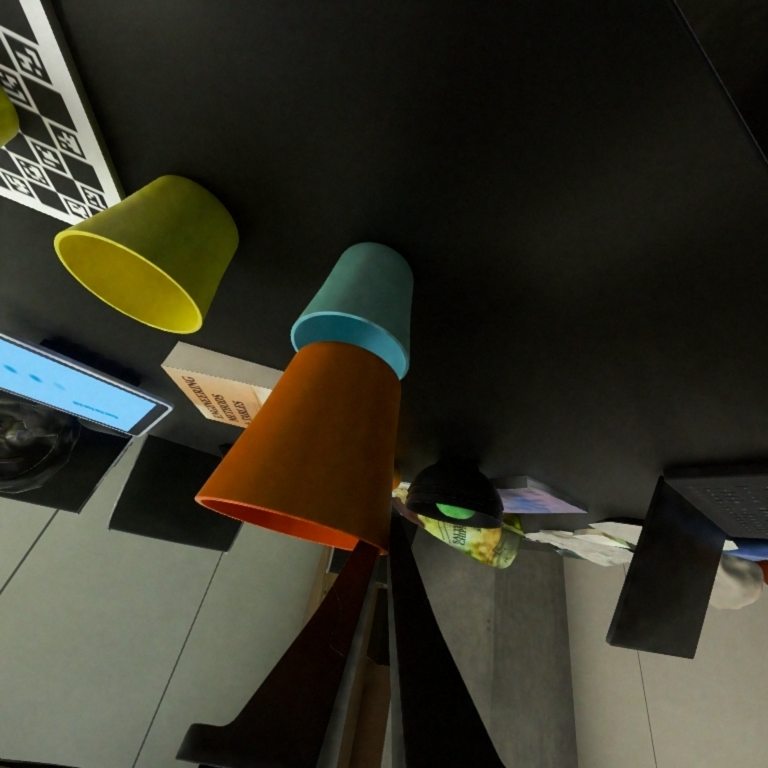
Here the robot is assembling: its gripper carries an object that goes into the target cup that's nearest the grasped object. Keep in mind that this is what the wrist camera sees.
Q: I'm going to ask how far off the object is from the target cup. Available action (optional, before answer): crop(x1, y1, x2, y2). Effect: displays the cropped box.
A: crop(70, 100, 500, 530)
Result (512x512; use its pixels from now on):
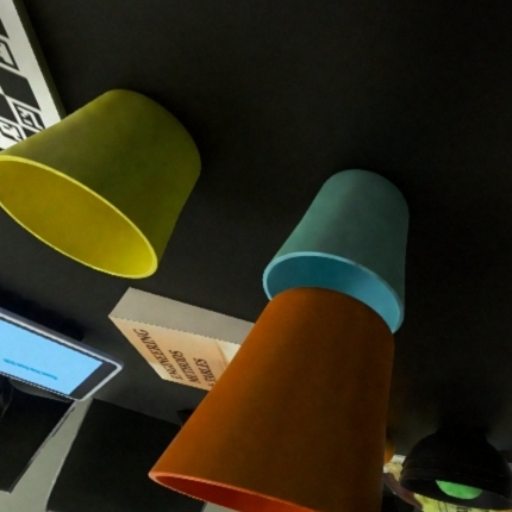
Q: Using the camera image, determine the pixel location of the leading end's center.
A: [332, 326]
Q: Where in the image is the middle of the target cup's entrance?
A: [332, 304]
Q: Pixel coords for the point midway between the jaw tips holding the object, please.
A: [379, 499]
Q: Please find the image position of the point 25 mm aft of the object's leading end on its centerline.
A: [316, 372]
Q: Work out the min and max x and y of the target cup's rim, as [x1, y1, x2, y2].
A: [266, 256, 399, 340]
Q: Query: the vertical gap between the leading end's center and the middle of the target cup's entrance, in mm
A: 25.8
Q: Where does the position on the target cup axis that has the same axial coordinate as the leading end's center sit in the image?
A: [319, 344]
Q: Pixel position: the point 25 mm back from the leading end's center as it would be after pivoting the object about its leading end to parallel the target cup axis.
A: [317, 374]
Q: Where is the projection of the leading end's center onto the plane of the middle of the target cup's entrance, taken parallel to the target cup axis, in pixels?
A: [346, 283]
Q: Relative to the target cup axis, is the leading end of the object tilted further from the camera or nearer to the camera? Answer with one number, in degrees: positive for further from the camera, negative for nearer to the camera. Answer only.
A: 3.2
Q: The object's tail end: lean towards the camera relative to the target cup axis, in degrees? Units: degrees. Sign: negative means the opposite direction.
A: 3.2
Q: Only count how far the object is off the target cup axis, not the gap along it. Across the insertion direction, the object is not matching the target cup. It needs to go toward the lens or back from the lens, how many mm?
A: Back from the lens, 22.2 mm.
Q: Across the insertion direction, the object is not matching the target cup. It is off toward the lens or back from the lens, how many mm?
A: Toward the lens, 22.2 mm.
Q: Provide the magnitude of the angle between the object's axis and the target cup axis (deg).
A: 3.5
